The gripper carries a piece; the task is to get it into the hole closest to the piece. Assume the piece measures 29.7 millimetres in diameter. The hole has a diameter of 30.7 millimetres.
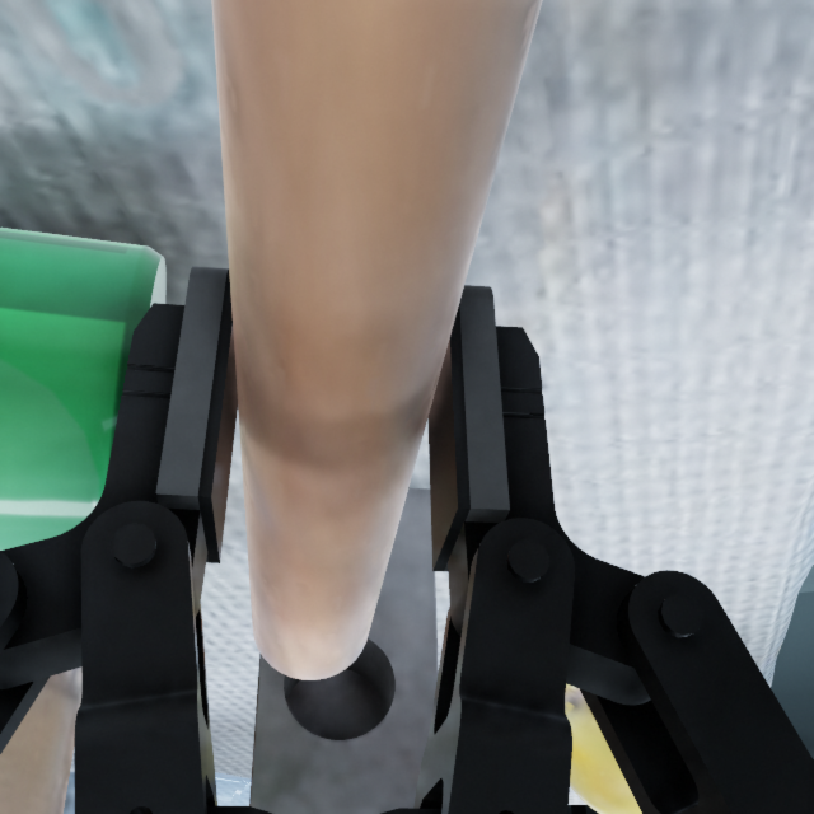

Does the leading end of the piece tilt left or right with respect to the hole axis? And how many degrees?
0 degrees
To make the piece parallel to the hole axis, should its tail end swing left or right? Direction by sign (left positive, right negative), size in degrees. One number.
0
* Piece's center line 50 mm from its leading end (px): [318, 552]
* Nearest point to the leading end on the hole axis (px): [344, 656]
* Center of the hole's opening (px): [339, 683]
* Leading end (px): [311, 625]
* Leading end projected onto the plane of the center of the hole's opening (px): [308, 654]
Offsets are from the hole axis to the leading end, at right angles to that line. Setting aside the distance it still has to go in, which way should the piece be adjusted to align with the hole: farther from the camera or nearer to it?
Nearer
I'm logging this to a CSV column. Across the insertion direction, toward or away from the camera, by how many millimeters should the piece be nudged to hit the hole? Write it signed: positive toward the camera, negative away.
7
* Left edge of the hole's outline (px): [284, 677]
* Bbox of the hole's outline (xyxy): [283, 631, 395, 740]
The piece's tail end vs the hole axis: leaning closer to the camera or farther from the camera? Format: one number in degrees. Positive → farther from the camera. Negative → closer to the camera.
-1
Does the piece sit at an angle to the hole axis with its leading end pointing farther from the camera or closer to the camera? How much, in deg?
Farther, 1 degree
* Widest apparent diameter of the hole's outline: 112 px
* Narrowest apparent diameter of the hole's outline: 108 px
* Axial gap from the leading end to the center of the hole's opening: 24 mm
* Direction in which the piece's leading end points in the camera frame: [-0.12, 0.51, 0.85]
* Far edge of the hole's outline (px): [346, 630]
